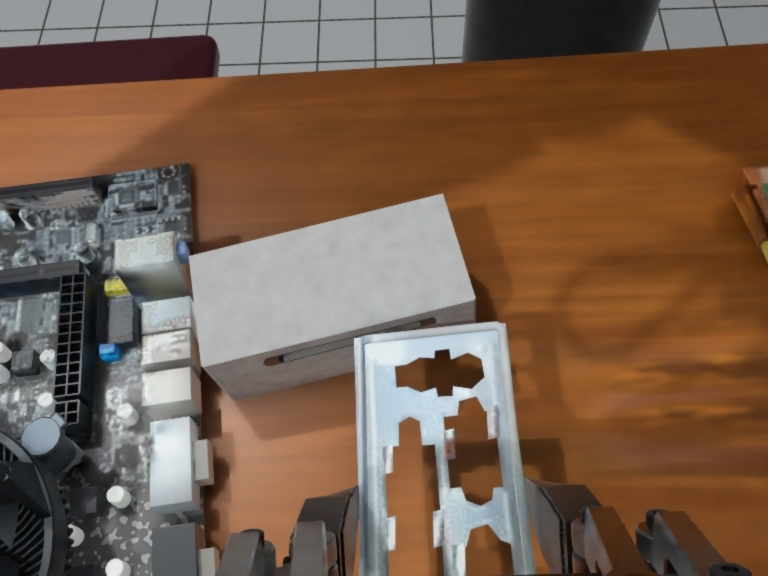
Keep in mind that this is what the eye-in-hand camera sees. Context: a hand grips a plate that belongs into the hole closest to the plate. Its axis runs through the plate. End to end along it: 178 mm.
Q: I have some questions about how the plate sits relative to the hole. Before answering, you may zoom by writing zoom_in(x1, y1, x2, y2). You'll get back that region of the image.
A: zoom_in(160, 106, 630, 576)
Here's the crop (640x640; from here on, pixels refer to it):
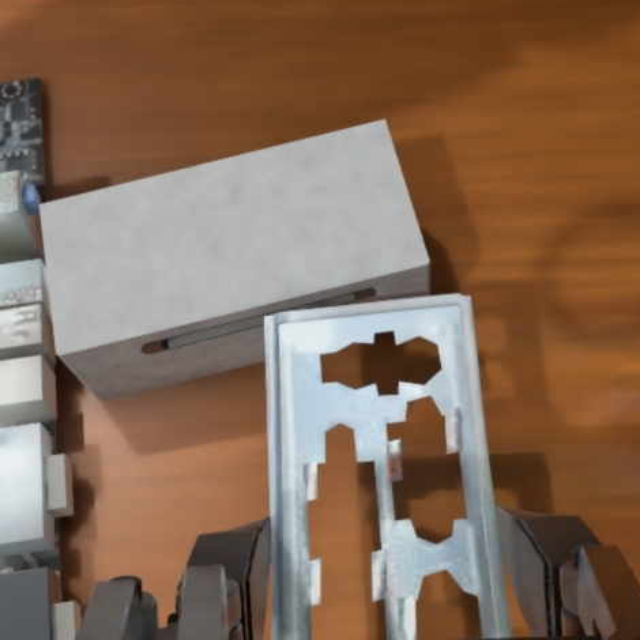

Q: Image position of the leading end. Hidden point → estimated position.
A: (366, 301)

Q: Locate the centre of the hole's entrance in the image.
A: (257, 320)

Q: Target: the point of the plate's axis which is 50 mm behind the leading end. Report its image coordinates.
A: (381, 506)

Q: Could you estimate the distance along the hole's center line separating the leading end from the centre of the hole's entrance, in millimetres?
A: 11 mm

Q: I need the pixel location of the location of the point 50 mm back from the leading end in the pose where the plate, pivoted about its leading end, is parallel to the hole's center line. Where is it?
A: (421, 501)

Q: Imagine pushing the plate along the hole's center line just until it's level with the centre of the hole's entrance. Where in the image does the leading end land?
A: (355, 263)

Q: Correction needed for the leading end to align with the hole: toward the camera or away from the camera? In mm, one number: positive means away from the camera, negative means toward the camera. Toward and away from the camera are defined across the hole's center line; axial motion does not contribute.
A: 19

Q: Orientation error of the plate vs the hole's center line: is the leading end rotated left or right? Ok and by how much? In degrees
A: right, 10 deg

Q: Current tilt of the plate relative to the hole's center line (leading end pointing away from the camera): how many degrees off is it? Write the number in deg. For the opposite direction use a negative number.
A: 2

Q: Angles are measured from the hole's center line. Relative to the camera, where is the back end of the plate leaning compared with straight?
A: Toward the camera
